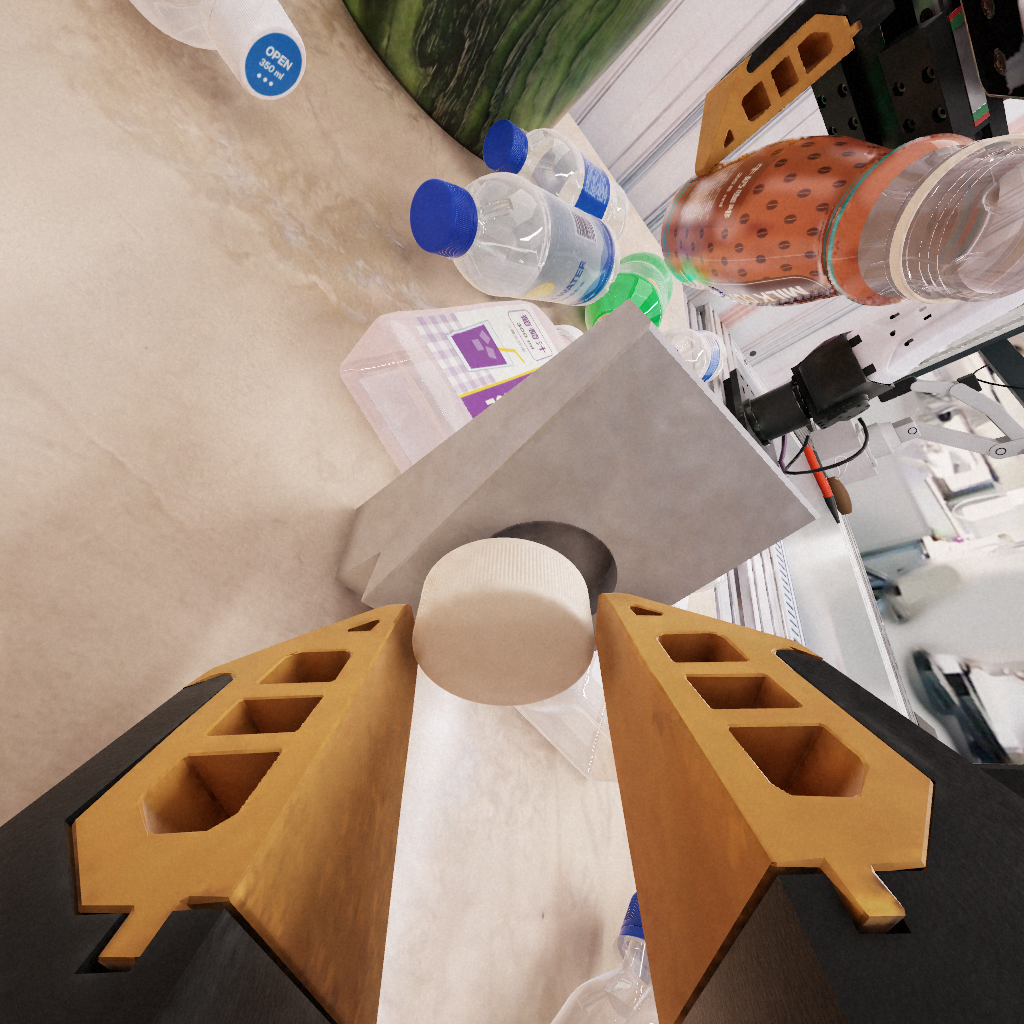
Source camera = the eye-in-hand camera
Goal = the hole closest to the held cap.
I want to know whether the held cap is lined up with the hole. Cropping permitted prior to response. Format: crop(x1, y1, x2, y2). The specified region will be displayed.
crop(380, 400, 720, 740)
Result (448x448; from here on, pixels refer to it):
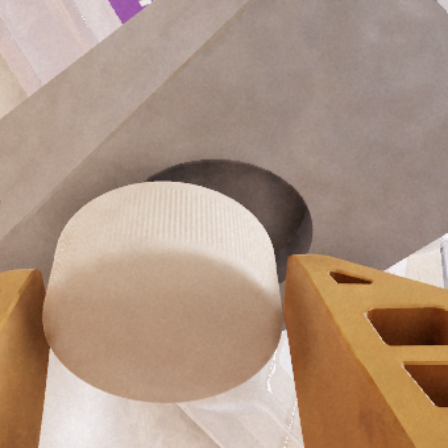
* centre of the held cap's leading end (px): (165, 268)
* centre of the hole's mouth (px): (213, 237)
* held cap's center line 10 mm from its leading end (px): (163, 315)
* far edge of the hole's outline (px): (210, 302)
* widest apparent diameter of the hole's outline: 197 px
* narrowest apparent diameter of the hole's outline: 142 px
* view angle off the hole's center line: 44 deg
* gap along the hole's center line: 12.3 mm
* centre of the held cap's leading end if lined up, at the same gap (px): (215, 289)
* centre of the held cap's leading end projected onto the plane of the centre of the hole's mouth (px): (168, 217)
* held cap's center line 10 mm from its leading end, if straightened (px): (162, 317)
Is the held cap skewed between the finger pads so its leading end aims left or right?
right
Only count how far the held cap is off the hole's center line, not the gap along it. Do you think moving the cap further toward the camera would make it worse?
Yes
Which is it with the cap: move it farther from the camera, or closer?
Move it farther from the camera, 4.9 mm.
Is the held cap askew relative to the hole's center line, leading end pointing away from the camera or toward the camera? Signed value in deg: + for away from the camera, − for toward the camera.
2
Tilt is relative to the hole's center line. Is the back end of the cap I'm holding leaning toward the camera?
Yes.
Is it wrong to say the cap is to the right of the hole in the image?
Yes
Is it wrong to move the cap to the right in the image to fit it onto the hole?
No
